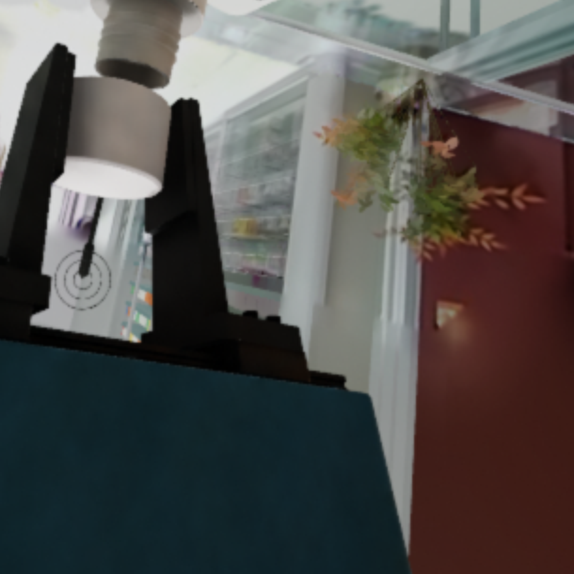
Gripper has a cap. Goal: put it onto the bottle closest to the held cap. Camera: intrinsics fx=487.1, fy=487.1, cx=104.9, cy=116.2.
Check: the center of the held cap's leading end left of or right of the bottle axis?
left
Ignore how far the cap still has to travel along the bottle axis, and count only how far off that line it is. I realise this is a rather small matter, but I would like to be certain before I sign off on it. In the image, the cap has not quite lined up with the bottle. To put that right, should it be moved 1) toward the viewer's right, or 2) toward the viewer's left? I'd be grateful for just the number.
1
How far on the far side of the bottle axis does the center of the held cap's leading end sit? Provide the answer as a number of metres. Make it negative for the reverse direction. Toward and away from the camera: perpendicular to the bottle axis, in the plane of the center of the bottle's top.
-0.0002
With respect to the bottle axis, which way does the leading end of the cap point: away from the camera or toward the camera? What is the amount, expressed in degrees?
away, 7°
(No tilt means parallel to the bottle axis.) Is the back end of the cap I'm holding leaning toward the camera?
Yes.
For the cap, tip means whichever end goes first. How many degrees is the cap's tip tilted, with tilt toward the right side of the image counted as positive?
-3°
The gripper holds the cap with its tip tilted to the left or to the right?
The tip is tilted to the left.
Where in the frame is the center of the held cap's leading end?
(110, 104)
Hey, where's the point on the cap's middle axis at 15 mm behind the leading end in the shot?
(103, 146)
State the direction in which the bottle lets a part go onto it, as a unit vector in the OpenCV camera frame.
[0.22, -0.94, 0.27]
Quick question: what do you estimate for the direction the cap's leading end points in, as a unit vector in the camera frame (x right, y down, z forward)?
[0.16, -0.91, 0.38]
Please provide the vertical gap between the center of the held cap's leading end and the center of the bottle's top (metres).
0.0120 m
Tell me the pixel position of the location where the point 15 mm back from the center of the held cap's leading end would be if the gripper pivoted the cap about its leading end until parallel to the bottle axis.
(100, 147)
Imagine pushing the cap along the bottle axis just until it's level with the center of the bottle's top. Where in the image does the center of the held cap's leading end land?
(118, 71)
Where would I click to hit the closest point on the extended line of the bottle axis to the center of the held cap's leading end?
(124, 108)
